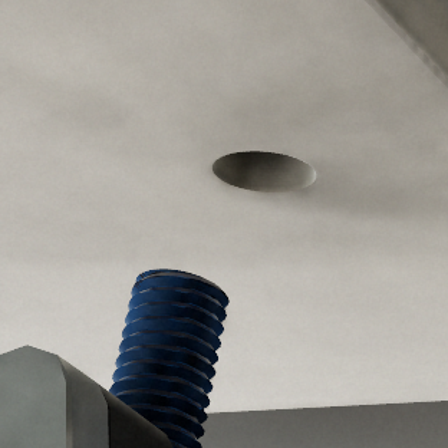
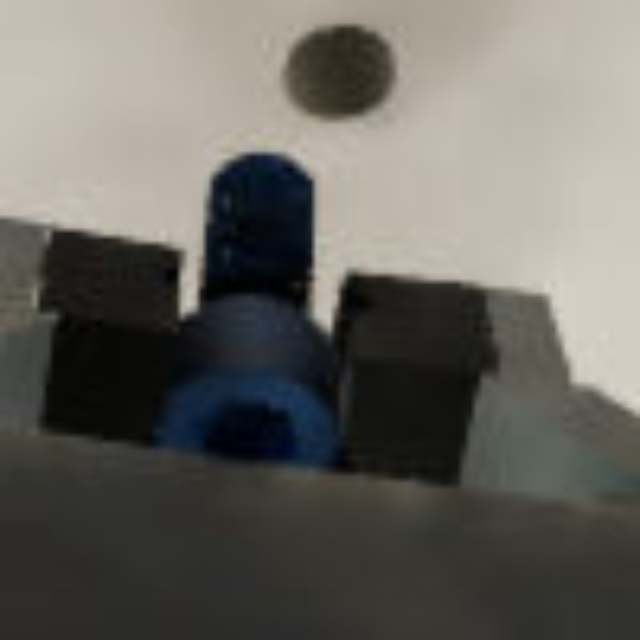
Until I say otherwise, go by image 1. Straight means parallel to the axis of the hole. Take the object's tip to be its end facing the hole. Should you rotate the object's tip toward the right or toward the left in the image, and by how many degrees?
Toward the left, 5°

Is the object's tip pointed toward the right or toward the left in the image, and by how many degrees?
Toward the right, 5°

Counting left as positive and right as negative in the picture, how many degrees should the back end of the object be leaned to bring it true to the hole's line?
-5°

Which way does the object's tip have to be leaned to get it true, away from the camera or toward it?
Toward

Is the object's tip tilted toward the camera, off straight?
No.

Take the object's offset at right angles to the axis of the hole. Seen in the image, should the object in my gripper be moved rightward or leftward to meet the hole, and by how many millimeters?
Rightward, 6 mm

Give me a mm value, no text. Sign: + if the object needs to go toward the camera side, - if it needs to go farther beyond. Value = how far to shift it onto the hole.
-5

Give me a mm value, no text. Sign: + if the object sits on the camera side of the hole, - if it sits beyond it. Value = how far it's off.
5
